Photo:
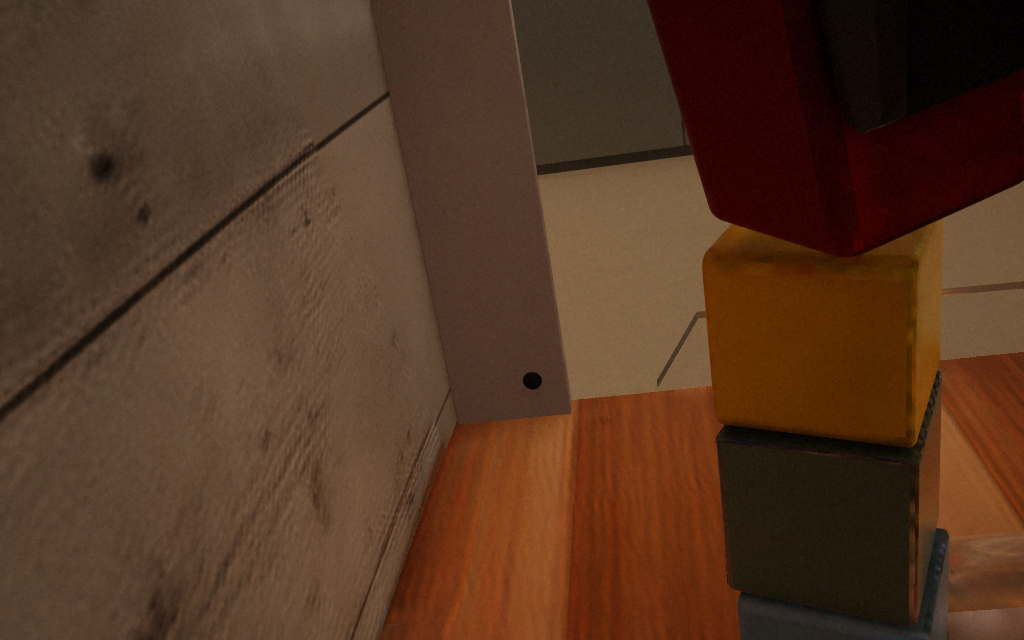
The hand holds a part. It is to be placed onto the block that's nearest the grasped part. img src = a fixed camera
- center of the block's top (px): (824, 223)
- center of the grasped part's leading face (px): (860, 150)
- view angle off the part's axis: 54°
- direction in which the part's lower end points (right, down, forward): [0.36, 0.69, 0.63]
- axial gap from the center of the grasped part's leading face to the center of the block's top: 14 mm
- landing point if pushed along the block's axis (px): (862, 250)
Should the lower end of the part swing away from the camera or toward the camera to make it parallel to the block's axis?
toward
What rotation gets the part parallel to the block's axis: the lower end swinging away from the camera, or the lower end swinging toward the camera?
toward
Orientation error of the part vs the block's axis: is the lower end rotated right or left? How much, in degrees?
right, 7°
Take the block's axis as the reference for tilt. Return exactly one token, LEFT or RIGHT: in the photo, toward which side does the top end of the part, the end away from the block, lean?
LEFT
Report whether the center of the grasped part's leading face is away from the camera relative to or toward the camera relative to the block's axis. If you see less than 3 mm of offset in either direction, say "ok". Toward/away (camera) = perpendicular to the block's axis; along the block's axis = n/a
toward
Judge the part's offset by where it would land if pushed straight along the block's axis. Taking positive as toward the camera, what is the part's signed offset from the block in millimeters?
+12 mm
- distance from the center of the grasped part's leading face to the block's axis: 13 mm
